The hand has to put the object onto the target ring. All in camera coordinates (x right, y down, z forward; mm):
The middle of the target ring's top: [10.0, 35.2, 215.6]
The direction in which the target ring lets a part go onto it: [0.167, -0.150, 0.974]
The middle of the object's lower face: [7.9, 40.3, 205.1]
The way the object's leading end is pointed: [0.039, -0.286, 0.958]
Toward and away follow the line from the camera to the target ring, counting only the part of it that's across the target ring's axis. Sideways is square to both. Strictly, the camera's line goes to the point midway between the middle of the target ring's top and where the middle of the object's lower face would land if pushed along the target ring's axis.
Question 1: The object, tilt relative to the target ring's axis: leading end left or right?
left
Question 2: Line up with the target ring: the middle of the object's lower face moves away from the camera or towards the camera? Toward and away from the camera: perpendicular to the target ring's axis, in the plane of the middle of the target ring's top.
towards
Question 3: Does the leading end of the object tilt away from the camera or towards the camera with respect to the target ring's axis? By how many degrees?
towards, 5°
